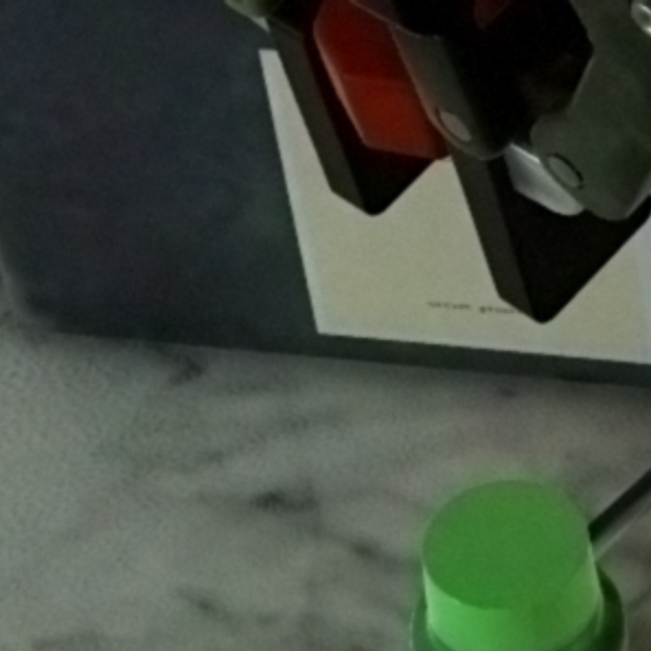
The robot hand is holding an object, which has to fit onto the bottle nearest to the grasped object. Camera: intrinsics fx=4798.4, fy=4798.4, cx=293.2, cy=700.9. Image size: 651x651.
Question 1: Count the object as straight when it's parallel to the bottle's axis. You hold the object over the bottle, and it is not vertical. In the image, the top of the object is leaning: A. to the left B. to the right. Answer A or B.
A
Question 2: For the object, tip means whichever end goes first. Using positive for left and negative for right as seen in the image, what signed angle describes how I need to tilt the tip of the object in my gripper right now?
8°
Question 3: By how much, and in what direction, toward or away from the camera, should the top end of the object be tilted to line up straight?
7° away from the camera
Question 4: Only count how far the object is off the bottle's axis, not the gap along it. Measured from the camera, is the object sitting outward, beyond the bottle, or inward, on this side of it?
Outward
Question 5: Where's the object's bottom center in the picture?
(438, 73)
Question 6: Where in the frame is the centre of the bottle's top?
(504, 544)
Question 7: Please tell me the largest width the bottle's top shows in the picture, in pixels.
169 px
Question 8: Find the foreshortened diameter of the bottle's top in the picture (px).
130 px
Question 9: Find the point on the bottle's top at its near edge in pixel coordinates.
(514, 609)
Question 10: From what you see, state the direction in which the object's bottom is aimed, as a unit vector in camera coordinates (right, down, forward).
[0.26, 0.48, 0.84]
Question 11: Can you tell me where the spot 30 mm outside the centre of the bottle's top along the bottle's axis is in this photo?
(482, 391)
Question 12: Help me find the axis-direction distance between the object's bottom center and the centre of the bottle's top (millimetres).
78 mm
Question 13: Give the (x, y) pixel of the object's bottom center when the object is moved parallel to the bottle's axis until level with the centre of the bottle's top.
(501, 501)
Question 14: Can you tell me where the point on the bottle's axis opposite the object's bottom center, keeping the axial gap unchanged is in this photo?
(441, 118)
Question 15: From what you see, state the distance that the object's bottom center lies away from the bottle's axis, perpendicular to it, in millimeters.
7 mm
